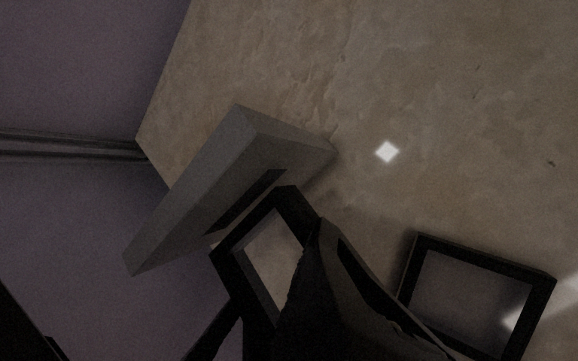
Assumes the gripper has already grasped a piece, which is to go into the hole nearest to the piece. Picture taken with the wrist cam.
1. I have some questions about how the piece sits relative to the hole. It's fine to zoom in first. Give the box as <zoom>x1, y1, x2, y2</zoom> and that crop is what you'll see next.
<zoom>140, 150, 310, 320</zoom>
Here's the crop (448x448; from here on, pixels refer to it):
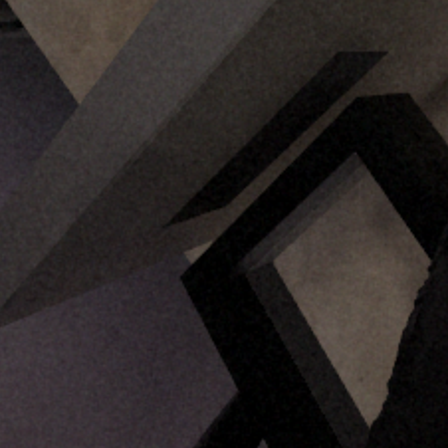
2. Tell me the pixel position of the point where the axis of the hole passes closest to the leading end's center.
(298, 183)
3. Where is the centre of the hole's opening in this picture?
(272, 142)
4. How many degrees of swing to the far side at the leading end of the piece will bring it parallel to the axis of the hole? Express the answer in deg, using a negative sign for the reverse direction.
-3
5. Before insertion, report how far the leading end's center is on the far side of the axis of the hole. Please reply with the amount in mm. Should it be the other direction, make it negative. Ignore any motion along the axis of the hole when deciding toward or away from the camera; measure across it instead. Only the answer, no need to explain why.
-2.7
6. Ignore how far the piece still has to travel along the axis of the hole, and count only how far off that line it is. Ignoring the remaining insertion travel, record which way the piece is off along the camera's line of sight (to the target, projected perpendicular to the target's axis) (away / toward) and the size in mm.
Toward, 2.7 mm
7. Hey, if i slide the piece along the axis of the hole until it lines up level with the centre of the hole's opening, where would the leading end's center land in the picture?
(263, 144)
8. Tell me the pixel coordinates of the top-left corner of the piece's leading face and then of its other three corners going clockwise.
(356, 94), (408, 90), (242, 251), (177, 277)
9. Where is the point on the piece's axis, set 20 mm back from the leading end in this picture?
(334, 259)
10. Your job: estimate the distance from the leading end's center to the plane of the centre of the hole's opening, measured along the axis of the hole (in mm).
12.3
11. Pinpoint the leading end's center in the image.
(289, 186)
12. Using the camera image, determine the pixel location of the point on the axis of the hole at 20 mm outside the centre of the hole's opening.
(315, 210)
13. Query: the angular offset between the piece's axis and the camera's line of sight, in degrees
75
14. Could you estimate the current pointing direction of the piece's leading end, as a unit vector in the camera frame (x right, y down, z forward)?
[-0.57, -0.76, 0.31]
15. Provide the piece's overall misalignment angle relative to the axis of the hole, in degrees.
3
